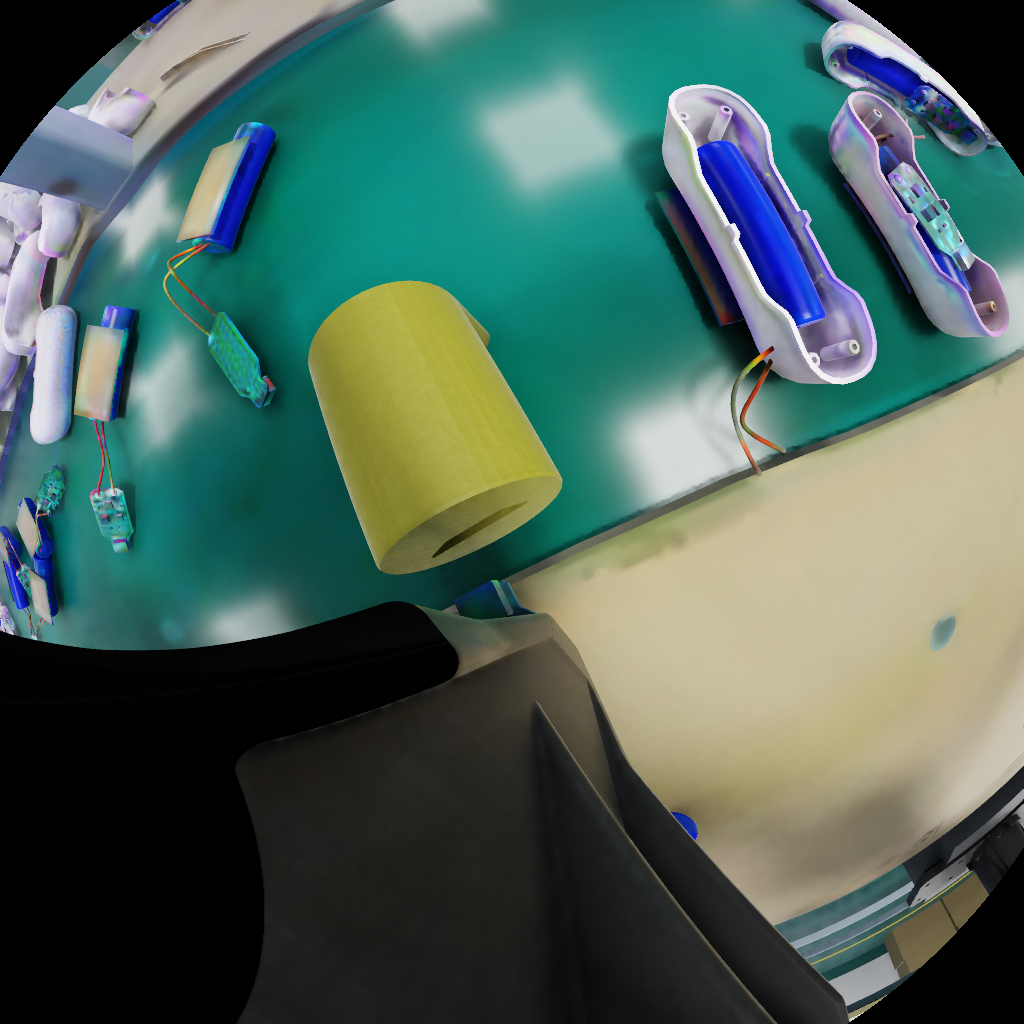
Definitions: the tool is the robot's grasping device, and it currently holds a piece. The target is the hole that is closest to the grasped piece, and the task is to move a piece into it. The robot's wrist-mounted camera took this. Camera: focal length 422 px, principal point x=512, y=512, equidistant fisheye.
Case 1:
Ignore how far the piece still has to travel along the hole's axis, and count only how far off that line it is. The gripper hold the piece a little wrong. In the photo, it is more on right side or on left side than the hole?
Left side
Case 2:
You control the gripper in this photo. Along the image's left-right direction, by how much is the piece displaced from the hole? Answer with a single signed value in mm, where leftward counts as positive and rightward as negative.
+4 mm
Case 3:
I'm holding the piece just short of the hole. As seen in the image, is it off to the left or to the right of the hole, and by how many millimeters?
To the left, 4 mm
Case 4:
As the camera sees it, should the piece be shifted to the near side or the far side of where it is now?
the near side
